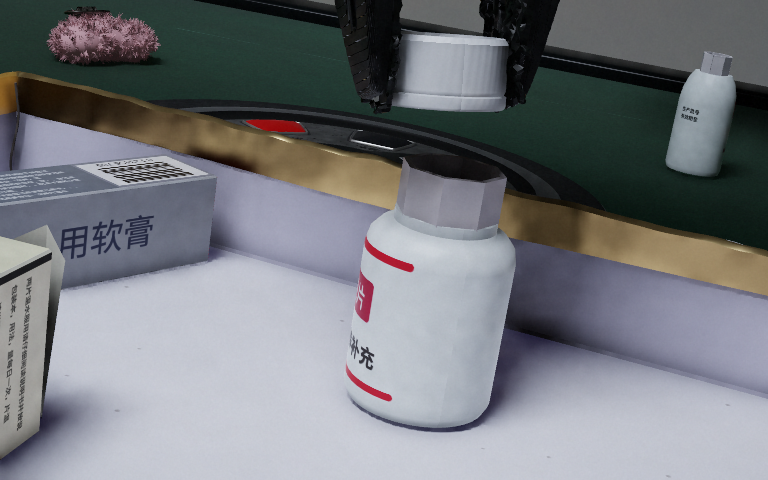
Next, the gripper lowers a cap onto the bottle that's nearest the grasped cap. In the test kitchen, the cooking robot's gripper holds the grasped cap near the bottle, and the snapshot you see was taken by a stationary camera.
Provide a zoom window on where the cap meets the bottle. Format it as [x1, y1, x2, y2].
[320, 0, 570, 250]
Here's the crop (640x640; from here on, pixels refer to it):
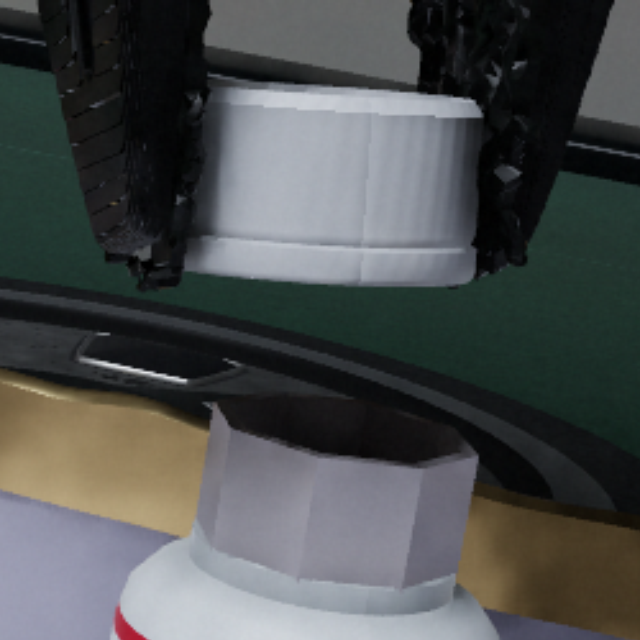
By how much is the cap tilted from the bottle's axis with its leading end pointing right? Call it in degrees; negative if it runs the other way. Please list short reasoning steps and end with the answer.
Leading end at (301, 268)
10 mm back along its center line: (310, 151)
If it were straight, that would be at (320, 154)
The difference has a component of 11.0 px left
At about 11.64 px/mm, that's 11.0 / 11.64 = 0.9 mm
Its back end leans asin(0.9 / 10) = 5° that way, so its leading end points right
Final answer: 5
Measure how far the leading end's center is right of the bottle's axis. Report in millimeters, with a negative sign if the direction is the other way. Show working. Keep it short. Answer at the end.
Leading end at (301, 268), bottle at (345, 427)
Gap along the axis ≈ 15.1 mm
Pushed straight on, it lands at (273, 435)
Its miss has a component of 69.3 px left
Scale that way ≈ 11.22 px/mm
Offset = 69.3 / 11.22 = 6.2 mm
Final answer: -6.2
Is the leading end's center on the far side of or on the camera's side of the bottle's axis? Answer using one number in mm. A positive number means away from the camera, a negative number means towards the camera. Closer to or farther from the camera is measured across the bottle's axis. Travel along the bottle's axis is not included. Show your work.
Leading end at (301, 268), bottle at (345, 427)
Gap along the axis ≈ 15.1 mm
Pushed straight on, it lands at (273, 435)
Its miss has a component of 19.1 px towards the camera
Scale that way ≈ 2.68 px/mm
Offset = 19.1 / 2.68 = 7.1 mm
Final answer: -7.1
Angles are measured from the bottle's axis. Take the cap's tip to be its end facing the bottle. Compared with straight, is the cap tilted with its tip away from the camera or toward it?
It's tilted with its tip toward the camera.
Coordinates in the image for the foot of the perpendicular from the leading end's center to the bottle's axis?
(373, 264)
